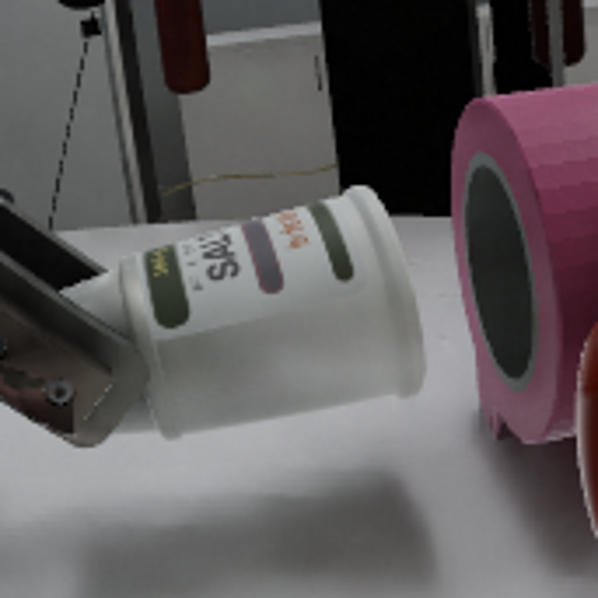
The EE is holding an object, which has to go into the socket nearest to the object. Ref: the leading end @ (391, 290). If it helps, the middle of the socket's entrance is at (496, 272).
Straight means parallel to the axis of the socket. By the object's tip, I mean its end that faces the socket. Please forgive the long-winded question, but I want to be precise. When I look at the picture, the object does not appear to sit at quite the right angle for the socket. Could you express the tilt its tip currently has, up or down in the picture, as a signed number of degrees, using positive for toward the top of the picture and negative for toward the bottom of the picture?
+6°
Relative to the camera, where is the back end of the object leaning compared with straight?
Toward the camera
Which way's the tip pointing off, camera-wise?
Away from the camera.
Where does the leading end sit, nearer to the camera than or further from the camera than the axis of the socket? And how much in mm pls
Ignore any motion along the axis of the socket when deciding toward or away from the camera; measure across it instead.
Can't tell exactly from this view: somewhere between 10.0 mm nearer and 2.0 mm further. I'd look again from closer, or from another side.
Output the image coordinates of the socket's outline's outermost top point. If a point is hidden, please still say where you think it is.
(478, 166)
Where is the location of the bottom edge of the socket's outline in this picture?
(513, 379)
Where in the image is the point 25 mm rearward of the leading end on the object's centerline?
(272, 321)
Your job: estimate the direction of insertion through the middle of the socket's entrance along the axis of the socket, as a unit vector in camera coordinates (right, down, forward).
[0.98, -0.14, 0.13]
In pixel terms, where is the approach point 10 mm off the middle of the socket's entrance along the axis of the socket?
(450, 280)
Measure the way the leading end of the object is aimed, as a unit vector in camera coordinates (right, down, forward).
[0.95, -0.23, 0.19]
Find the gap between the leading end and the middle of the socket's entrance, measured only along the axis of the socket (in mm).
22.7
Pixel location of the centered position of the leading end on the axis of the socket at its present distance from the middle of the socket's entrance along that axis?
(390, 290)
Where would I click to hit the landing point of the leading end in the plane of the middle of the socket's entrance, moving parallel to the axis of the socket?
(497, 272)
